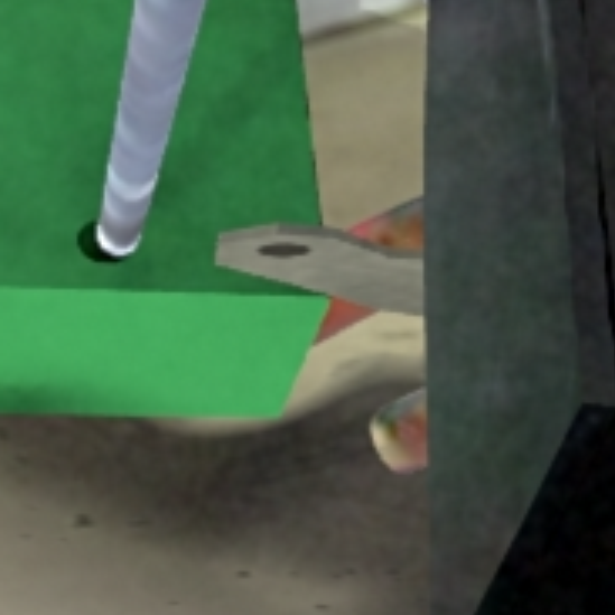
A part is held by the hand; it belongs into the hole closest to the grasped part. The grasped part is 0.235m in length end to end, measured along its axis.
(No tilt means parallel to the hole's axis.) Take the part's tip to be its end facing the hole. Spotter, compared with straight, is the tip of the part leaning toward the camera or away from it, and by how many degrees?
Away from the camera, 22°
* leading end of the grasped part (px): (118, 235)
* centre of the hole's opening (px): (104, 241)
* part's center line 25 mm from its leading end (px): (132, 193)
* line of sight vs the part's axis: 12°
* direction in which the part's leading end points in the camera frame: [-0.15, 0.21, 0.97]
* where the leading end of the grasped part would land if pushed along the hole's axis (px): (116, 243)
